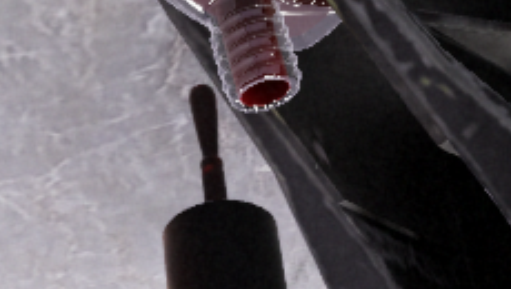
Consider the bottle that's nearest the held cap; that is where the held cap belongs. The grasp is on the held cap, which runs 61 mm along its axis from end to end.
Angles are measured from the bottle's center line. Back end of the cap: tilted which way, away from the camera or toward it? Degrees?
Toward the camera, 14°

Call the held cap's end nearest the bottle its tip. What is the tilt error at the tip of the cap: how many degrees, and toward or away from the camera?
14° away from the camera

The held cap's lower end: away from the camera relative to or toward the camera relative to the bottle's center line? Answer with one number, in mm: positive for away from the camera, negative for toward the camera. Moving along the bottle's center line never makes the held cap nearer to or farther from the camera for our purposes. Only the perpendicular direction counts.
-7.8

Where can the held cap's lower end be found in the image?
(201, 90)

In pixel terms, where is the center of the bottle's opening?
(265, 93)

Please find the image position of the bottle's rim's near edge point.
(263, 81)

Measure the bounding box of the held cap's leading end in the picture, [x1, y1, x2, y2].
[188, 81, 214, 99]

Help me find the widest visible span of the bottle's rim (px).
50 px

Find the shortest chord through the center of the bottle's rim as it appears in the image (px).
23 px

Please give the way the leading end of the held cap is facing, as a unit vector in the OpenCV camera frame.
[-0.12, -0.85, 0.52]

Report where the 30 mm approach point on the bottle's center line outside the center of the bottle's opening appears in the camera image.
(311, 279)

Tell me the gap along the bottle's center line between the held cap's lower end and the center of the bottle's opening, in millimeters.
1.3 mm

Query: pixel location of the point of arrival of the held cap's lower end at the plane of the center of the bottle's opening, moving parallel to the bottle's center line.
(199, 82)

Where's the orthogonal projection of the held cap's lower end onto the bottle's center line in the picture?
(267, 100)
